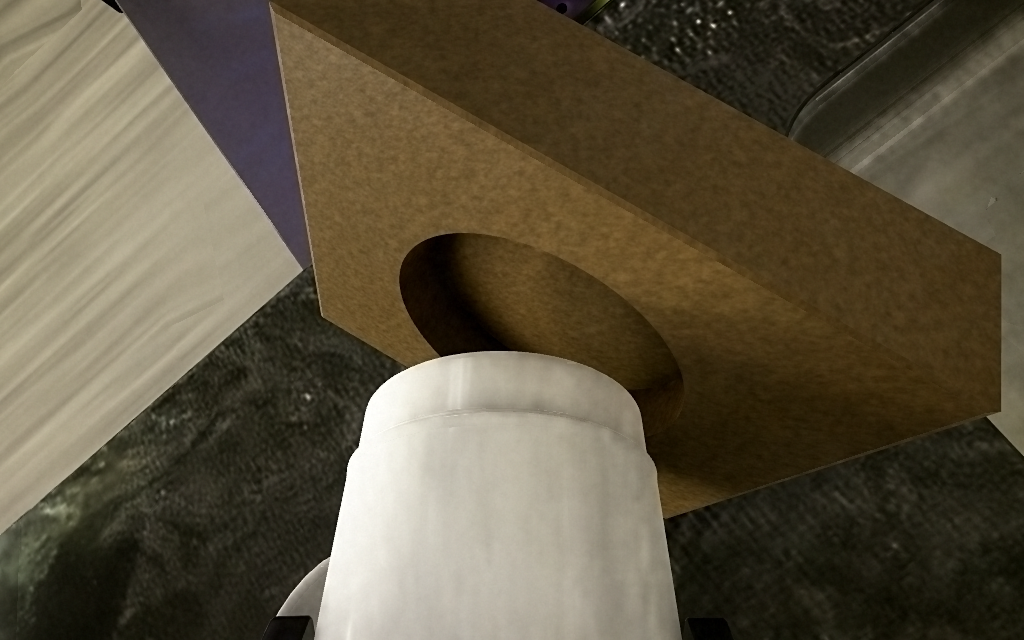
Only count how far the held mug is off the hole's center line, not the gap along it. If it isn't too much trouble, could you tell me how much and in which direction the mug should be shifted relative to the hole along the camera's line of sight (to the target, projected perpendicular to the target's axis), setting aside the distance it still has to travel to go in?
11 mm toward the camera
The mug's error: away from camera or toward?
Away from the camera.
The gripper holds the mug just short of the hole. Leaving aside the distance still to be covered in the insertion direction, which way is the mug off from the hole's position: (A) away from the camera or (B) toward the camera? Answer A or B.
A
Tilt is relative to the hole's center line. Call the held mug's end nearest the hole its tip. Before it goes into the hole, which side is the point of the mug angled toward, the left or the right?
It's angled toward the left.
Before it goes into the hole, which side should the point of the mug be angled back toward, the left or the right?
It should be angled back toward the right.
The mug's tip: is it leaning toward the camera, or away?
away
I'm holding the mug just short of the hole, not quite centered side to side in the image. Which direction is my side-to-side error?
Rightward.
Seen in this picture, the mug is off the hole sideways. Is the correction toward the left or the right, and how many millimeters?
Toward the left, 3 mm
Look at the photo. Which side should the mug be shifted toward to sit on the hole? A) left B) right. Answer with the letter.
A
